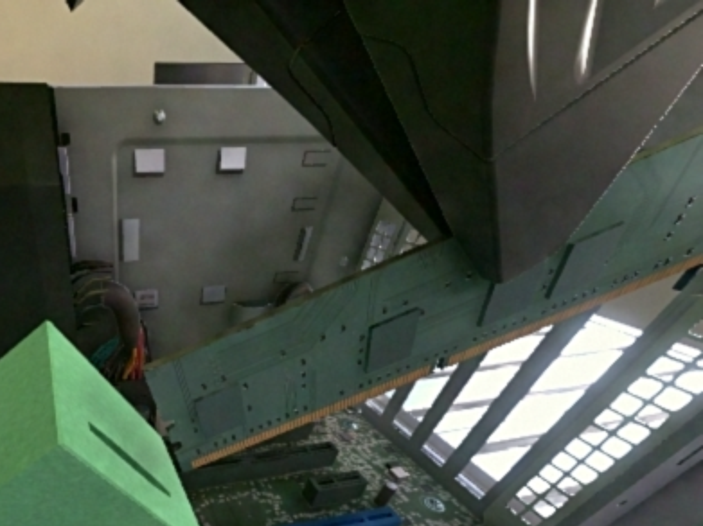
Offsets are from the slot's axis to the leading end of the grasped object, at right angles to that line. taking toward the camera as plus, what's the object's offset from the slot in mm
+3 mm

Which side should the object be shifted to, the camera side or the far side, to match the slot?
The far side, 3 mm.

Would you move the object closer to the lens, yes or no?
No

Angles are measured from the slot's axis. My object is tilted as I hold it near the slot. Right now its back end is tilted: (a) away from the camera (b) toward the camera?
a

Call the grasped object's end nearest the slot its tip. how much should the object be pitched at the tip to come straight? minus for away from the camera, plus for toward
-11°

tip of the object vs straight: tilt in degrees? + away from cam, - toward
-11°

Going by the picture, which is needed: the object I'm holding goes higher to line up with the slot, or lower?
lower

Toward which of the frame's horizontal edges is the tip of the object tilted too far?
Toward the top edge
